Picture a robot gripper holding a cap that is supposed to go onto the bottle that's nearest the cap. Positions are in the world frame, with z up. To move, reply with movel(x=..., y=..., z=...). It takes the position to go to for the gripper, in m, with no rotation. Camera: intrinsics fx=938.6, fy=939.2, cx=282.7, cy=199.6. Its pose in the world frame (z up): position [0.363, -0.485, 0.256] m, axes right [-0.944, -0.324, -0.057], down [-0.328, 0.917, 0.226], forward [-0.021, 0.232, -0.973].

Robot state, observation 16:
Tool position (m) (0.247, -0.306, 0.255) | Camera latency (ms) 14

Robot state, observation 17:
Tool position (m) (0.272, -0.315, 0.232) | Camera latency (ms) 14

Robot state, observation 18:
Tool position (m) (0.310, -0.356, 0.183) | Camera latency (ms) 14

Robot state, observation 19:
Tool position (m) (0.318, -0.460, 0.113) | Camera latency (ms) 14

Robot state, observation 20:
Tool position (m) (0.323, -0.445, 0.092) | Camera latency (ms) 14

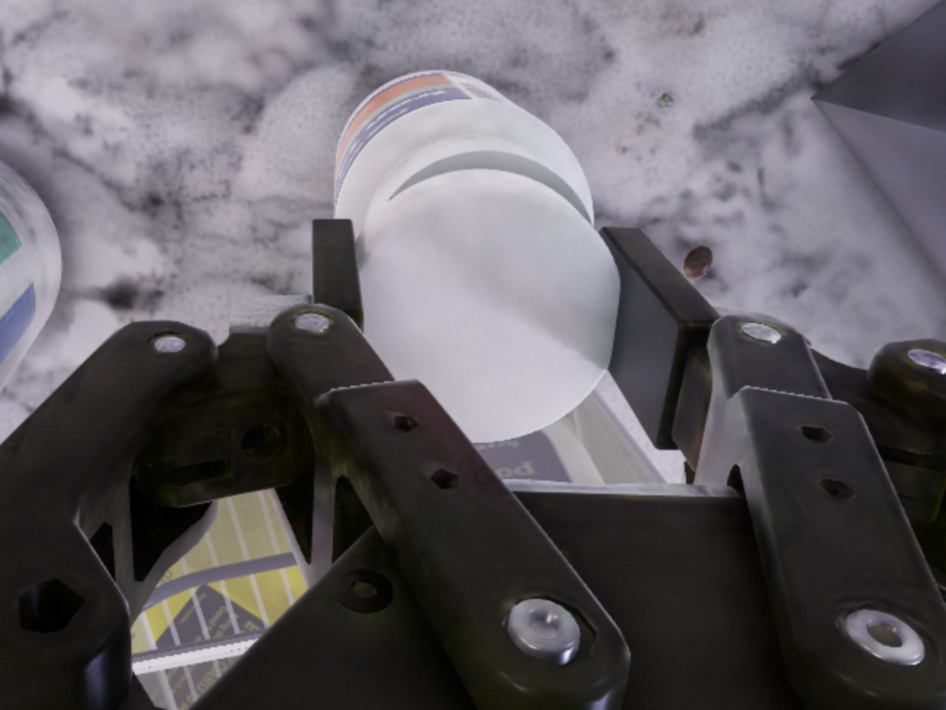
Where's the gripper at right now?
(0.323, -0.445, 0.092)

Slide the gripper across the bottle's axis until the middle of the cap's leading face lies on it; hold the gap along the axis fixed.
movel(x=0.323, y=-0.451, z=0.092)

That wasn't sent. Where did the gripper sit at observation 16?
(0.247, -0.306, 0.255)
